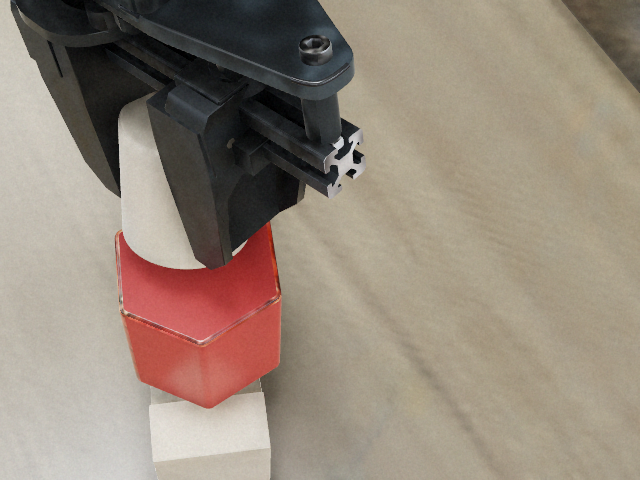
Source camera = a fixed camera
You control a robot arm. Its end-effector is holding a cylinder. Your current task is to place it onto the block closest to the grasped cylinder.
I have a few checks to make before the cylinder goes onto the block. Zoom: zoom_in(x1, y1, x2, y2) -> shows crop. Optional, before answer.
zoom_in(10, 140, 350, 480)
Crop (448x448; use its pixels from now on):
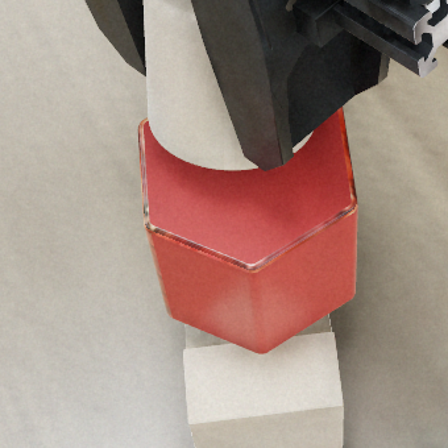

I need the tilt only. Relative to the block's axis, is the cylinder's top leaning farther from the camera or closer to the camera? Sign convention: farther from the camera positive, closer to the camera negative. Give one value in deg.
21

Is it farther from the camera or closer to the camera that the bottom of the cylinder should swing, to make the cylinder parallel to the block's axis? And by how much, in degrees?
farther, 21°

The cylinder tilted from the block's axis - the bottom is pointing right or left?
left

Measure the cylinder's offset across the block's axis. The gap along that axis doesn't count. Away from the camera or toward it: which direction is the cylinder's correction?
Toward the camera.

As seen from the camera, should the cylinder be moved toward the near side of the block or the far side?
near
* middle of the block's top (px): [246, 163]
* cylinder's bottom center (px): [232, 118]
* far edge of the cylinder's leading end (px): [224, 68]
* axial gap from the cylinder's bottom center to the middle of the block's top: 6.9 mm
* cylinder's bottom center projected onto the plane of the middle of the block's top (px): [235, 137]
